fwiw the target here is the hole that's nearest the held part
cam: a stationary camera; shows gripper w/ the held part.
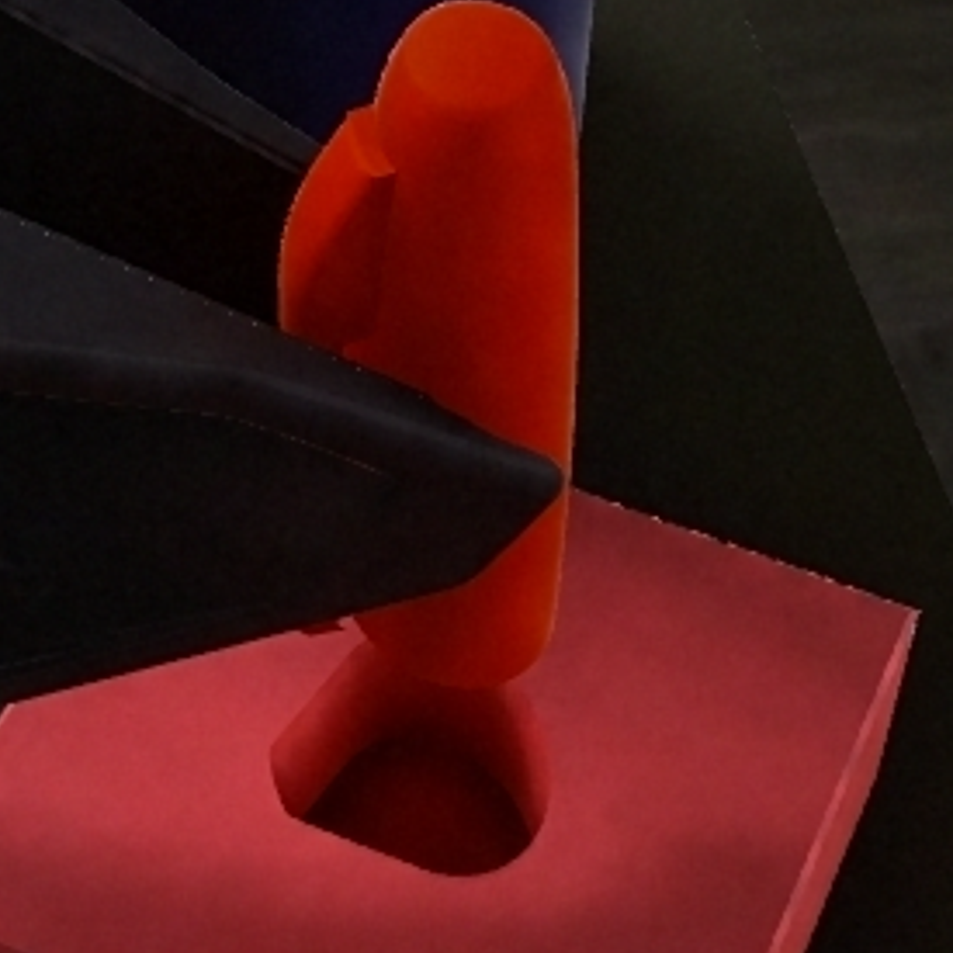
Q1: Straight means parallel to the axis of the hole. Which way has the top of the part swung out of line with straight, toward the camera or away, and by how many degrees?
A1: Away from the camera, 4.7°

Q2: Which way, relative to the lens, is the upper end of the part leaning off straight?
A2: Away from the lens

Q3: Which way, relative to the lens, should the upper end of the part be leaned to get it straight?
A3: Toward the lens
